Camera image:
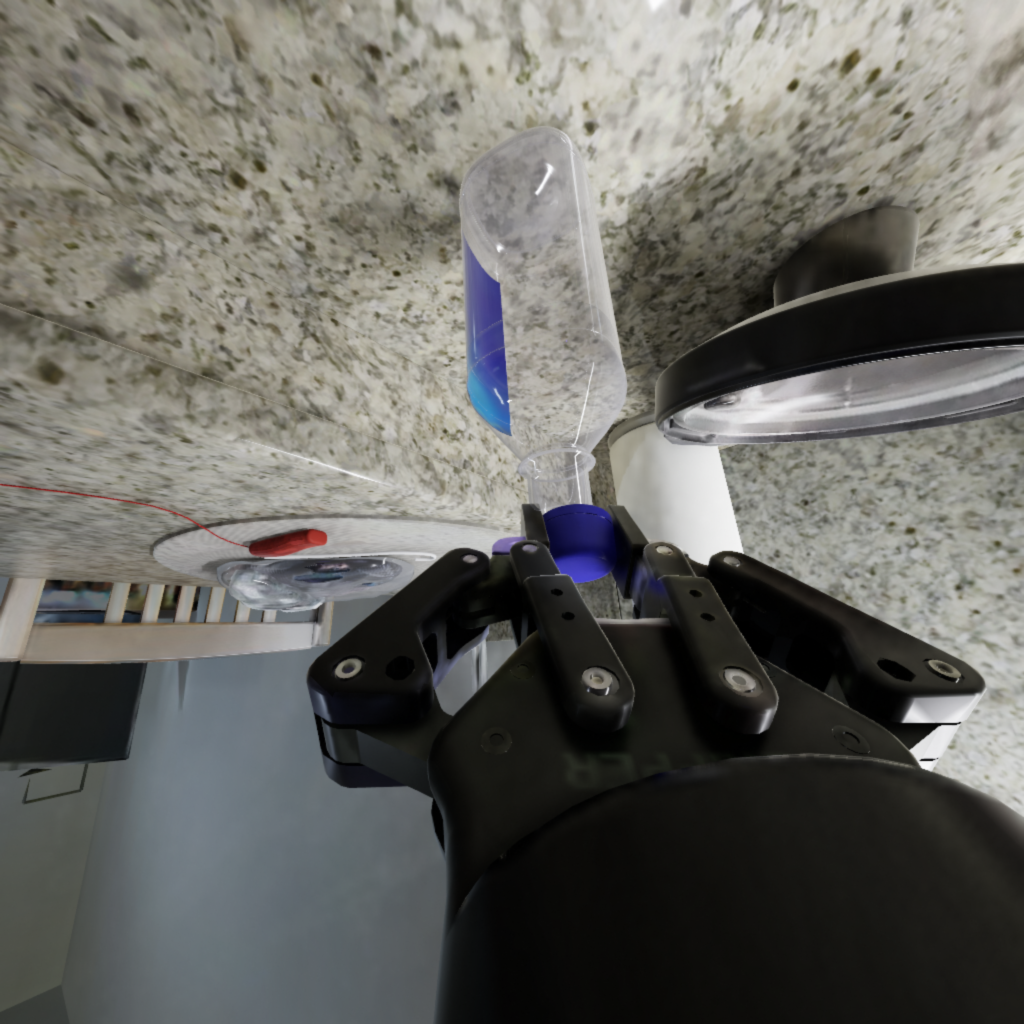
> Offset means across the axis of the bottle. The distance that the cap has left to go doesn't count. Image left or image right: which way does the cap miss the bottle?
Image right
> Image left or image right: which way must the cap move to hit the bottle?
Image left
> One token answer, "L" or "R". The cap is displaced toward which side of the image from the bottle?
R
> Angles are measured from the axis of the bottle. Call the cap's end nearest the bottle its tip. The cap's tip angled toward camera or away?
away
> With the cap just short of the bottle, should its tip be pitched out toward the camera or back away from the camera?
Out toward the camera
